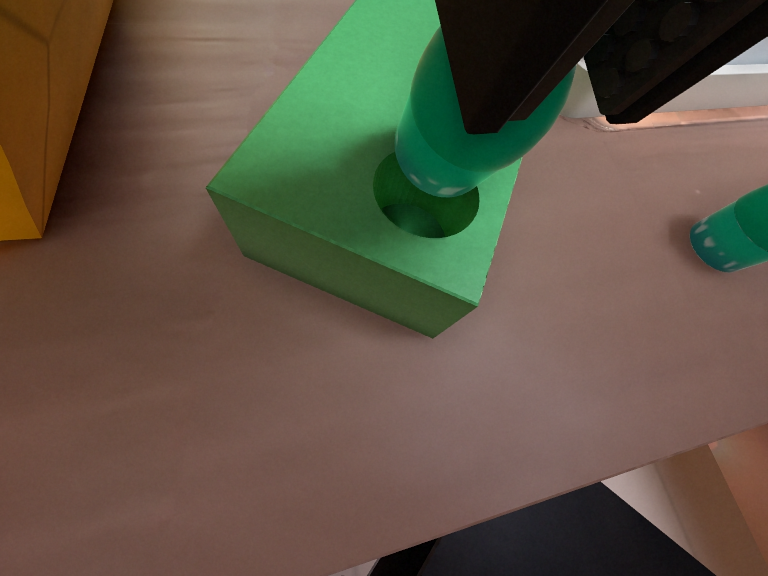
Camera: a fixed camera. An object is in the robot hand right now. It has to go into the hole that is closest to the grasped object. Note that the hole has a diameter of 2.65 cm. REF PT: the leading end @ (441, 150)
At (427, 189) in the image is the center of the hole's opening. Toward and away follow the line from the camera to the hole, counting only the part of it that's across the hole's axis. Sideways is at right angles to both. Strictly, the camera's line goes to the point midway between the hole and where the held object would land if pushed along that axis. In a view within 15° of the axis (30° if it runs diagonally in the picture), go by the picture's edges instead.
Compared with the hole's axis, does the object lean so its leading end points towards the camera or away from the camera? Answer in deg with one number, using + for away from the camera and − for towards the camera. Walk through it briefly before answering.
Leading end at (441, 150)
10 mm back along its center line: (459, 127)
If it were straight, that would be at (456, 115)
The difference has a component of 8.3 px towards the camera
At about 3.36 px/mm, that's 8.3 / 3.36 = 2.5 mm
Its top leans asin(2.5 / 10) = 14° that way, so its leading end points away from the camera
So: 14
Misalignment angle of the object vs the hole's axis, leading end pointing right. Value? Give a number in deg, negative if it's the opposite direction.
-9
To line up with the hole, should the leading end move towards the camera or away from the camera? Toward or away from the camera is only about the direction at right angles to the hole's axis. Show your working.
Leading end at (441, 150), hole at (427, 189)
Gap along the axis ≈ 4.3 mm
Pushed straight in, it lands at (436, 163)
Its miss has a component of 28.2 px away from the camera
Scale that way ≈ 3.16 px/mm
Offset = 28.2 / 3.16 = 8.9 mm
So: towards
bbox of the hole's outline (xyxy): [372, 146, 479, 238]
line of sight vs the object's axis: 34 deg
